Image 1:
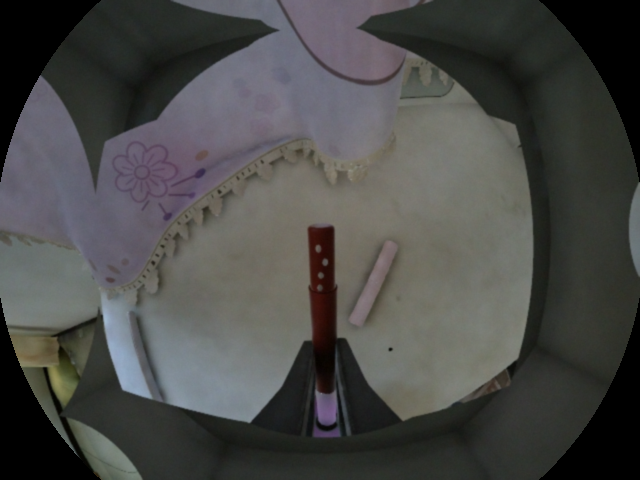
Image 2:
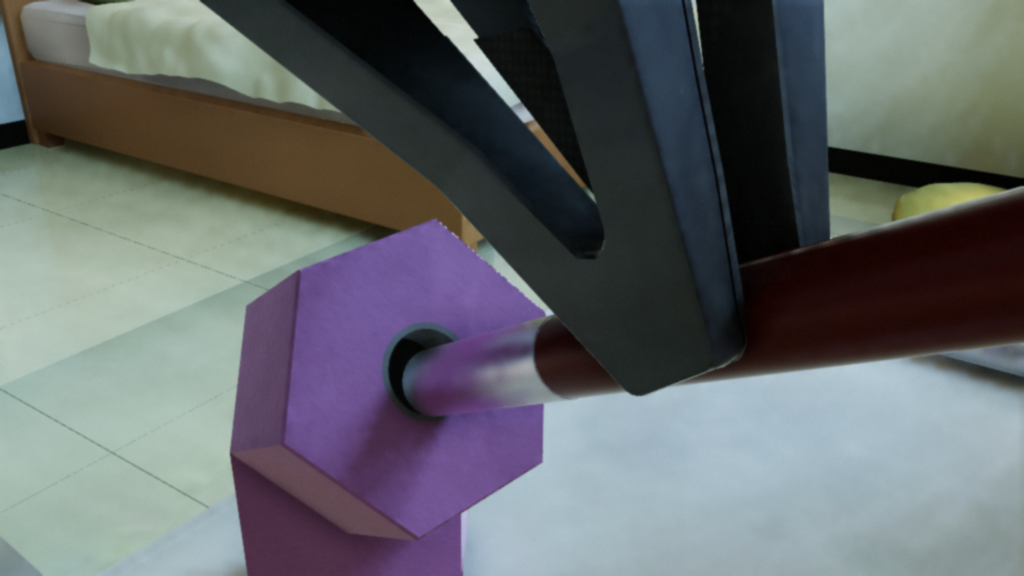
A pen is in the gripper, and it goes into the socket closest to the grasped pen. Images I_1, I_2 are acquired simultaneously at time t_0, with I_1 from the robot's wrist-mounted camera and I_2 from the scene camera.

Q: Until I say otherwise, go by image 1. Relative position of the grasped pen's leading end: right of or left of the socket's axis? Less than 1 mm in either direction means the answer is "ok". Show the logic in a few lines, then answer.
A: Leading end at [327, 418], socket at [326, 421]
Gap along the axis ≈ 0.2 mm
Pushed straight in, it lands at [327, 419]
Its miss has a component of 0.4 px right
Scale that way ≈ 1.52 px/mm
Offset = 0.4 / 1.52 = 0.3 mm
=> ok
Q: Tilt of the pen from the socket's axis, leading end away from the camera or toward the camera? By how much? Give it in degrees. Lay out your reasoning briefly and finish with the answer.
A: If it were straight, the pen would be seen about 27° from end-on
It's seen about 28° from end-on
Its tail end leans 28 - 27 = 1° away from the camera, so its leading end points toward the camera
=> Toward, 1 degree
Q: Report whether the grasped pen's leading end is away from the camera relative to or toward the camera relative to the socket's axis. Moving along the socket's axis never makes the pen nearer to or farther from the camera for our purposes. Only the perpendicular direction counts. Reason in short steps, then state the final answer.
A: Image 1: leading end at [327, 418], socket at [326, 421]
Image 2: leading end at [431, 382], socket at [428, 371]
Let g be the gap along the axis, d the offset away from image 1's camera, and s the offset to the right in image 1
s ≈ 0.2 mm
In image 1 it looks 1.9 mm out along the axis: 0.44 g + 0.9 d = 1.9
In image 2 it looks 2.0 mm across the axis (down is positive): 0.99 d + 0.1 s = 2.0
Solving: g = 0.2 mm, d = 2.0 mm
=> Away
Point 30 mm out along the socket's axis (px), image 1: [325, 400]
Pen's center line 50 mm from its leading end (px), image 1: [325, 376]
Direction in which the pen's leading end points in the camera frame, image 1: [0.03, 0.96, 0.29]
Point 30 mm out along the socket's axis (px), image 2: [520, 347]
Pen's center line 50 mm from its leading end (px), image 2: [610, 347]
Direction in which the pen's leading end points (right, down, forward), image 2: [-0.52, 0.18, 0.84]
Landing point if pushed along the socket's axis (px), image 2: [431, 382]
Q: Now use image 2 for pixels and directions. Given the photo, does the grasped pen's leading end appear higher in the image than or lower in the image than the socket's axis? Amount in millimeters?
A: Lower, 2.0 mm
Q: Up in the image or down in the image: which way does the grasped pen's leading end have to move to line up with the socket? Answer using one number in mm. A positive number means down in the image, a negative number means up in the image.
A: -2.0
